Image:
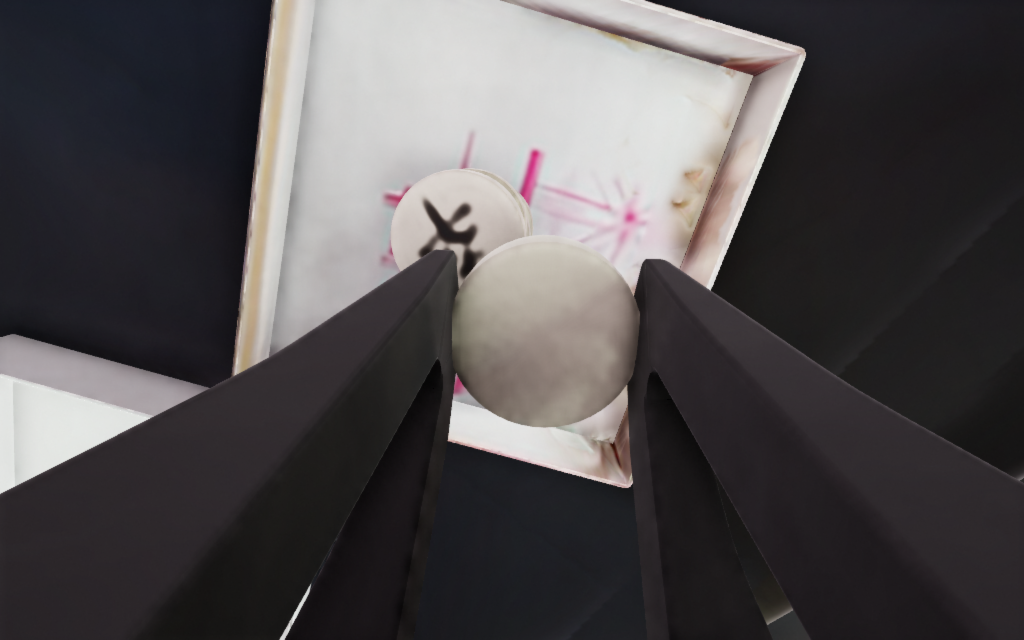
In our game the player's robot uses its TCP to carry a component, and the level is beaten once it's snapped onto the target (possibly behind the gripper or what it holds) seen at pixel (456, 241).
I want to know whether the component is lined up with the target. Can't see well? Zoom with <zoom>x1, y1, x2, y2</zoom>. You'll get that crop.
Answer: <zoom>250, 40, 790, 580</zoom>
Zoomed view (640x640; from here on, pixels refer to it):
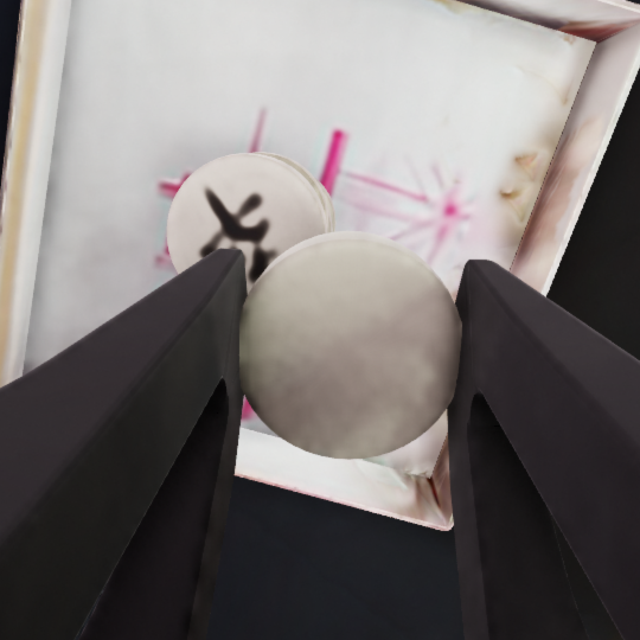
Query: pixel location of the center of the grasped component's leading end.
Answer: (347, 332)
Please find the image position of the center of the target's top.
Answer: (244, 238)
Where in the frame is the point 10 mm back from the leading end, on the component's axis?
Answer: (348, 355)
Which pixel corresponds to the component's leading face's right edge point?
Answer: (449, 333)
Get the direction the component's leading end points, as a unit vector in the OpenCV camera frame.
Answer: [0.06, -0.27, 0.96]
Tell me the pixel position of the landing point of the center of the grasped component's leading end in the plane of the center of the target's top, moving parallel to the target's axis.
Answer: (345, 295)
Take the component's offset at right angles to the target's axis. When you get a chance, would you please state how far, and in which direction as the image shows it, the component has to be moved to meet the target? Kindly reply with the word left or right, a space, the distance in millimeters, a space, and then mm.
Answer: left 16.6 mm
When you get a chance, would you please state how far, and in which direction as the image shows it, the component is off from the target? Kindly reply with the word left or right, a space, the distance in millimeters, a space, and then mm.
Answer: right 16.6 mm
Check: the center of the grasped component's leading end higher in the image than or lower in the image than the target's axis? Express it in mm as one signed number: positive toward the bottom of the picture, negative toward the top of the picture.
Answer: 9.3
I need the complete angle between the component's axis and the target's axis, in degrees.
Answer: 1
